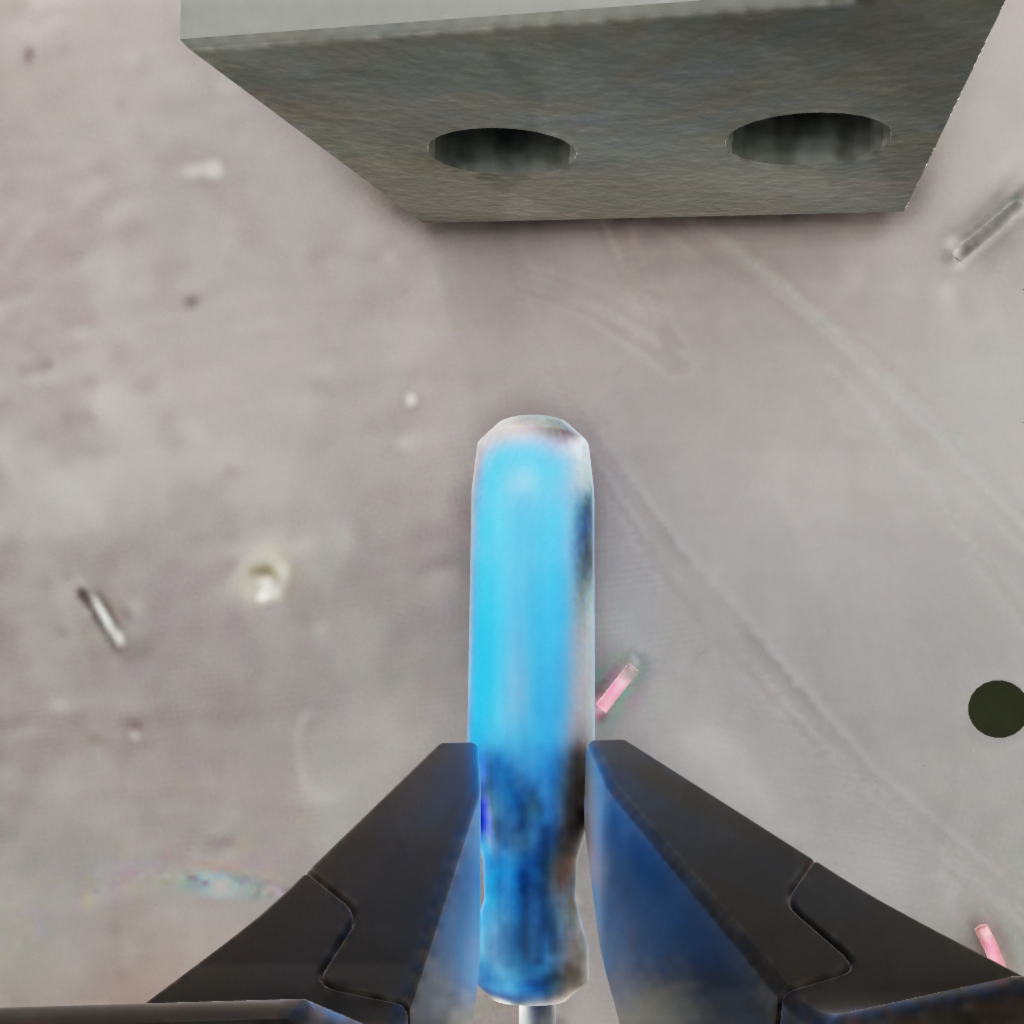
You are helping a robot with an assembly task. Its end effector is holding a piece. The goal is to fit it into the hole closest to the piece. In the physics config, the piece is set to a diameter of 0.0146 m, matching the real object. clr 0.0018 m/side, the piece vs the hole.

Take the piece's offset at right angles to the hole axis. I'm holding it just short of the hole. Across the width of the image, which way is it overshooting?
To the right.
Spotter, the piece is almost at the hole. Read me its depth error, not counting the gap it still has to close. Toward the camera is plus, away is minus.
+1.8 mm
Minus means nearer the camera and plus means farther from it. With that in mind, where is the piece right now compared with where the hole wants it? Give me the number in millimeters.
-1.8 mm
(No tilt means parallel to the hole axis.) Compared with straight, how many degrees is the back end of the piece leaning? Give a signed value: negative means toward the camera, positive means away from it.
-17°
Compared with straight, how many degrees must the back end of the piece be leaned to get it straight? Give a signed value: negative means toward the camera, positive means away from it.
+17°
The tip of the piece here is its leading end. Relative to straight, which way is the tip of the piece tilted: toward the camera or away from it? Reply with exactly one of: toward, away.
away
